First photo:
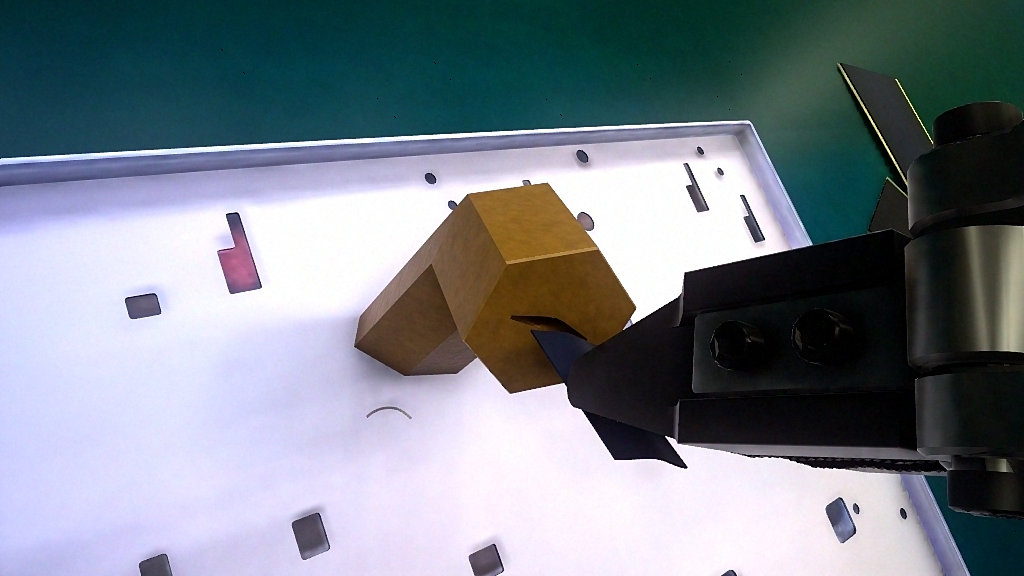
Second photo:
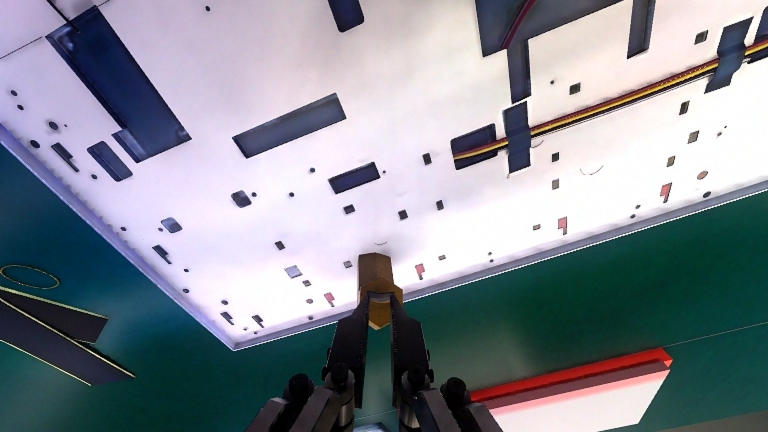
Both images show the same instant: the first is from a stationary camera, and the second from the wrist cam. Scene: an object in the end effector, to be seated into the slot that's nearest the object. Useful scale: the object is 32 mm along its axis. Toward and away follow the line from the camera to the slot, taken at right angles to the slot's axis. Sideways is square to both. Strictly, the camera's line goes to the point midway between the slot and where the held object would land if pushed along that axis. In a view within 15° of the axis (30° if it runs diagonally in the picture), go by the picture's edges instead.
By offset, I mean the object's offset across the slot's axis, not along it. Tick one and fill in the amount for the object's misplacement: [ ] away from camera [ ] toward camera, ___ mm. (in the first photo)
Away from camera, 1 mm
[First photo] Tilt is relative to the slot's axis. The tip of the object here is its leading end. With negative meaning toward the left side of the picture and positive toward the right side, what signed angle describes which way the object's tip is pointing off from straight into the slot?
-3°
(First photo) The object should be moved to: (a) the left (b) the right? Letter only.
a
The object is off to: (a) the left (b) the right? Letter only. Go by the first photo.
b
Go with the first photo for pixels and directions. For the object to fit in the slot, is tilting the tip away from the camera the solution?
Yes
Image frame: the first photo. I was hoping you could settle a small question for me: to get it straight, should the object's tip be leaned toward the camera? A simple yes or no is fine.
No
